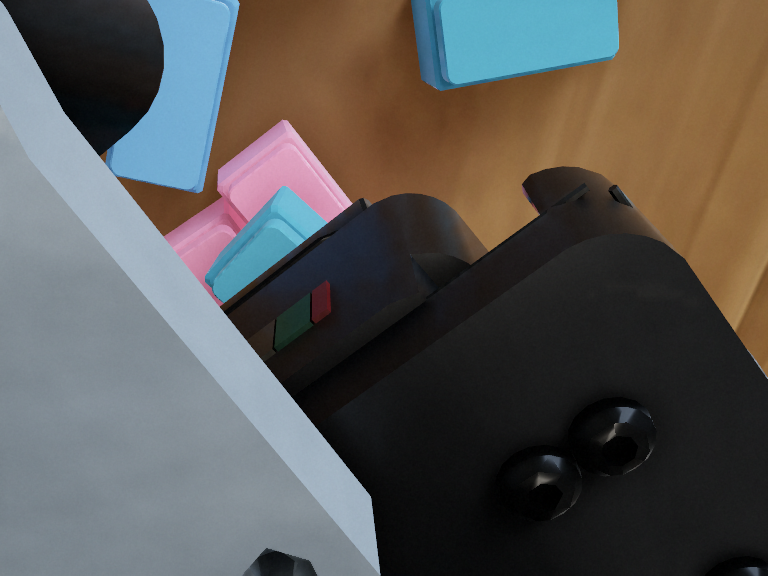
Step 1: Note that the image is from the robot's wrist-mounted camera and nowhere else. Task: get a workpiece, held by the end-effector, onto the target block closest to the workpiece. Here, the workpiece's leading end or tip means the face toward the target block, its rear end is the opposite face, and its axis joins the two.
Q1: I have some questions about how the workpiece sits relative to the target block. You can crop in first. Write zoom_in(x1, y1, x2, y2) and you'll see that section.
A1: zoom_in(120, 50, 530, 460)
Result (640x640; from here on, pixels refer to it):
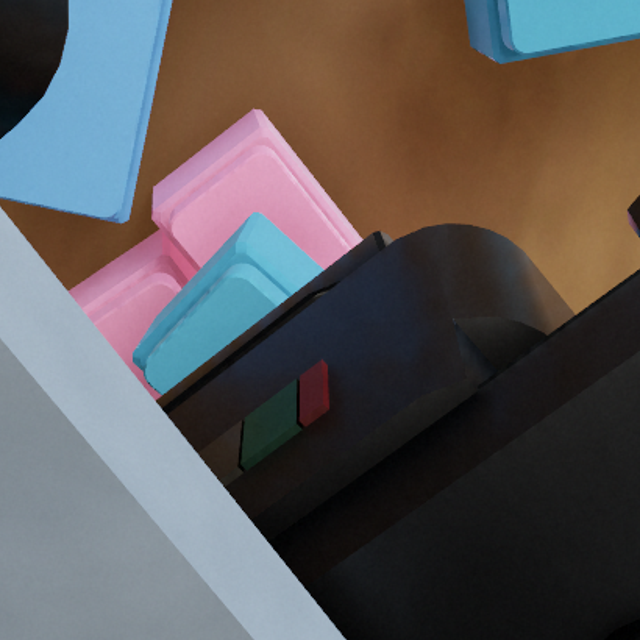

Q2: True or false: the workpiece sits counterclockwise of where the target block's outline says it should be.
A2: True.

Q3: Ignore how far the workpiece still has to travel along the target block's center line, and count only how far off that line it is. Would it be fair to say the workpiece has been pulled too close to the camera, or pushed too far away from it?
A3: pushed

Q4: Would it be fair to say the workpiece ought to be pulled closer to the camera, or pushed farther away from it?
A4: pulled

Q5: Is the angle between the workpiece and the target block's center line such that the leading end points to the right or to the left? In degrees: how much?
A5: 10° right

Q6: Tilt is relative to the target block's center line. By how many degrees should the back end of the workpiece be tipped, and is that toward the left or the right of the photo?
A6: 10°, toward the right.

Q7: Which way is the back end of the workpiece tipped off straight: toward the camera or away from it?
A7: The back end is tipped toward the camera.

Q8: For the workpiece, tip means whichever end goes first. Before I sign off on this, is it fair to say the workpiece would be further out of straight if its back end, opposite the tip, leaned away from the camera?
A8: No
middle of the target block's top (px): (301, 291)
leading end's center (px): (322, 369)
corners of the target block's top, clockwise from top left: (160, 225), (266, 143), (432, 353), (332, 428)
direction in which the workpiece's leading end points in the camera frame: [0.01, -0.33, 0.94]
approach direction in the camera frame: [-0.17, -0.34, 0.92]
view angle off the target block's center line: 18°
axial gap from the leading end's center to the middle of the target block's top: 13.3 mm
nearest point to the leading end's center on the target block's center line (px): (311, 321)
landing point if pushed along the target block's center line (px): (311, 336)
